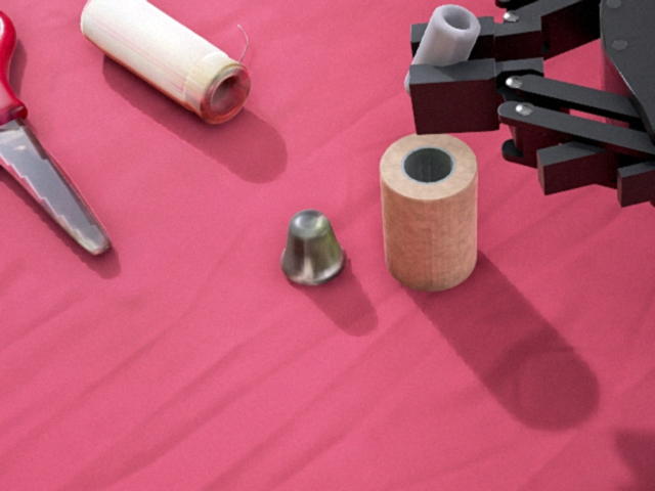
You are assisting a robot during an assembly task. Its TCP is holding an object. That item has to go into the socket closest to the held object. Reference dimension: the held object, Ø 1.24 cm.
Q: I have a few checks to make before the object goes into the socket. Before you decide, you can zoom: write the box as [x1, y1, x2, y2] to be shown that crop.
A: [290, 0, 580, 290]
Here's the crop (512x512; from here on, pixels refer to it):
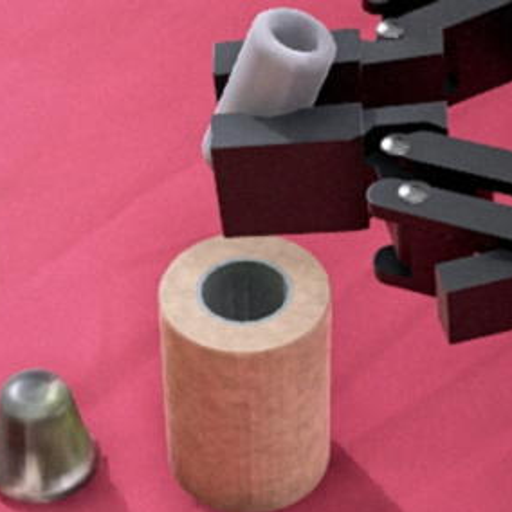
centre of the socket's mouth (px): (244, 291)
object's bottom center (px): (240, 161)
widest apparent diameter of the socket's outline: 87 px
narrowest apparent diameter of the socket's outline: 60 px
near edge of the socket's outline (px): (245, 322)
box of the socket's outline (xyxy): [200, 261, 287, 321]
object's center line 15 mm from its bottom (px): (273, 86)
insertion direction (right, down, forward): [0.07, 0.67, 0.74]
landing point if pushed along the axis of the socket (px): (243, 279)
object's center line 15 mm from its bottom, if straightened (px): (238, 82)
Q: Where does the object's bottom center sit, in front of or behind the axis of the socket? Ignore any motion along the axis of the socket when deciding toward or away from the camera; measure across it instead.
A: behind
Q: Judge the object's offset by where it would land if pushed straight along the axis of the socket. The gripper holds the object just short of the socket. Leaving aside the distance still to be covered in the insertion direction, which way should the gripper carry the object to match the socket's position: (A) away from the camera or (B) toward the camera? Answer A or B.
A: B
